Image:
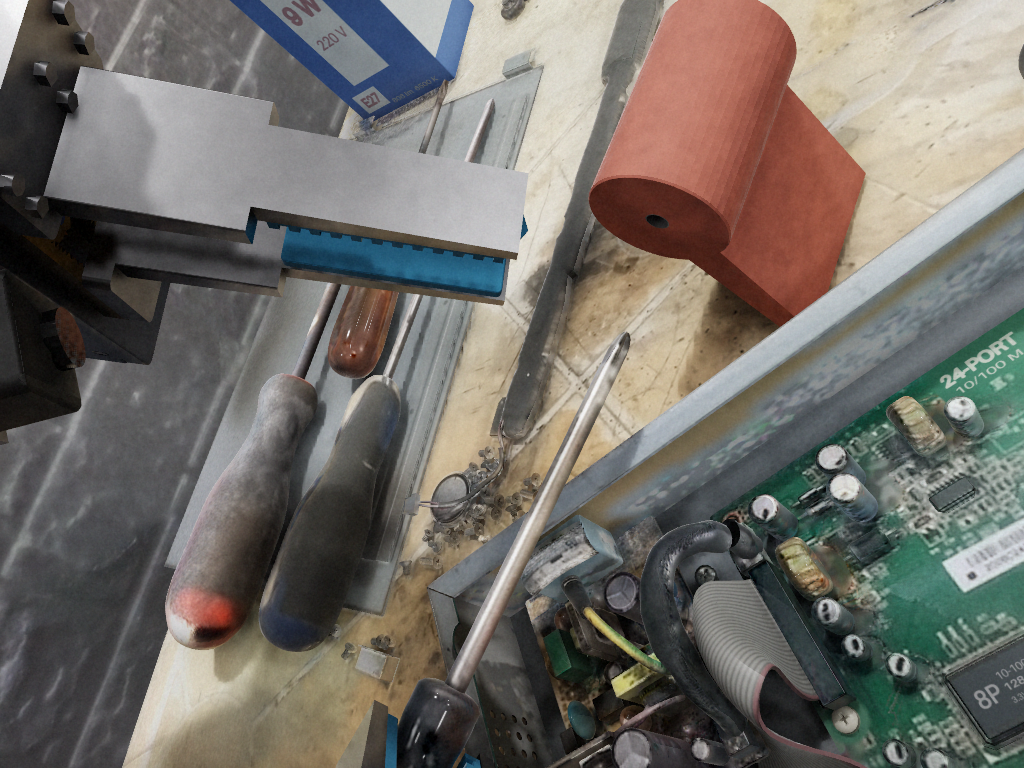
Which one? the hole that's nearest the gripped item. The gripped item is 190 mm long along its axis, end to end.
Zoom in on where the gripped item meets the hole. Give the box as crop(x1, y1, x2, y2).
crop(420, 150, 740, 470)
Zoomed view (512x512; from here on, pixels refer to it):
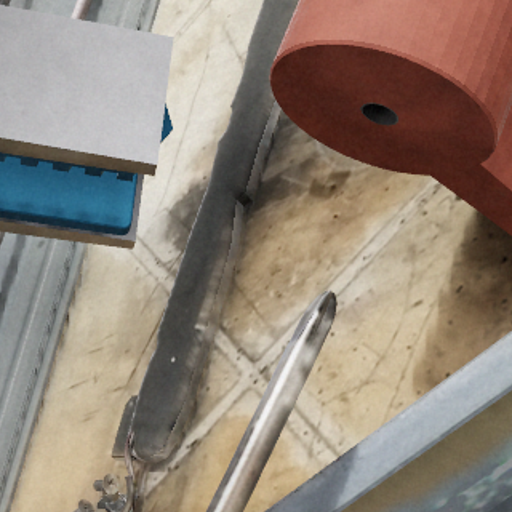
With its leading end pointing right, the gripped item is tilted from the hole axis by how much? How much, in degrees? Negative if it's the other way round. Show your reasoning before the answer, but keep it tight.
Leading end at [331, 291]
30 mm back along its center line: [254, 449]
If it were straight, that would be at [267, 457]
The difference has a component of 15.1 px left
At about 6.33 px/mm, that's 15.1 / 6.33 = 2.4 mm
Its tail end leans asin(2.4 / 30) = 5° that way, so its leading end points right
So: 5
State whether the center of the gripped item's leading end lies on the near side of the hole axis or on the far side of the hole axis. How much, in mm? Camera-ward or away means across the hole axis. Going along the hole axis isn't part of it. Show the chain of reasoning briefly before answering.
Leading end at [331, 291], hole at [379, 114]
Gap along the axis ≈ 33.0 mm
Pushed straight in, it lands at [397, 120]
Its miss has a component of 0.0 px to the near side
Scale that way ≈ 2.82 px/mm
Offset = 0.0 / 2.82 = 0.0 mm
So: 0.0 mm
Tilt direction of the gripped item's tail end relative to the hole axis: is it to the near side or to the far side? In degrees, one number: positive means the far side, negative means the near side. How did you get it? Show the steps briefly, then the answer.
If it were straight, the gripped item would be seen about 70° from end-on
It's seen about 67° from end-on
Its tail end leans 70 - 67 = 3° to the near side, so its leading end points to the far side
So: -3
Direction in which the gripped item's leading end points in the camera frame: [0.45, -0.85, 0.27]
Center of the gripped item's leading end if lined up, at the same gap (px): [313, 284]
